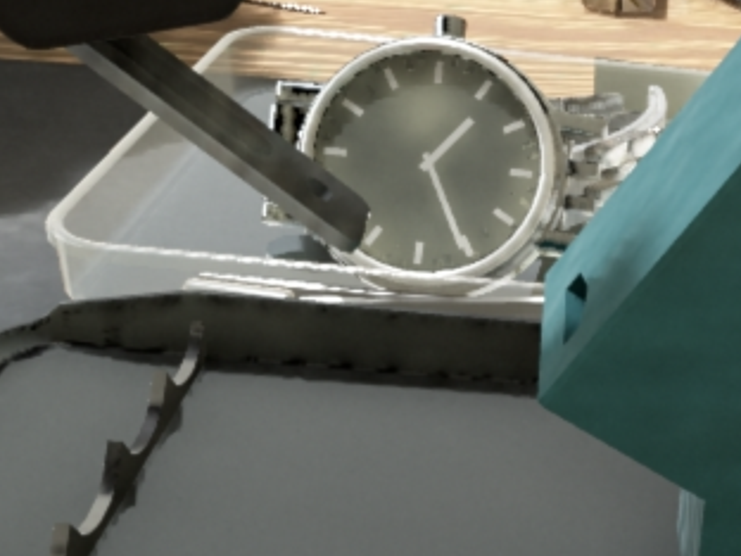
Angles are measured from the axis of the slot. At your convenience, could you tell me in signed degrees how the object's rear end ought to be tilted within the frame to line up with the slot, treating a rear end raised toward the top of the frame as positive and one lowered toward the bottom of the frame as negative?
-6°
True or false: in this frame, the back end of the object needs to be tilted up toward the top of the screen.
False
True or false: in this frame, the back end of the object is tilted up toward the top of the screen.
True
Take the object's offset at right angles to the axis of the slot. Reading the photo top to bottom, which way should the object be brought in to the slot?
Toward the top
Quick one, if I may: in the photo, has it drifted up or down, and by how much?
Down, 3.6 mm
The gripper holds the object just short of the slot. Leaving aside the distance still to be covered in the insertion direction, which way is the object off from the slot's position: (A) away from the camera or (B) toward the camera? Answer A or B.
A
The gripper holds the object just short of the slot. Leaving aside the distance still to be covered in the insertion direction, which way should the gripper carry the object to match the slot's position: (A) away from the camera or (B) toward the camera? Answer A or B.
B
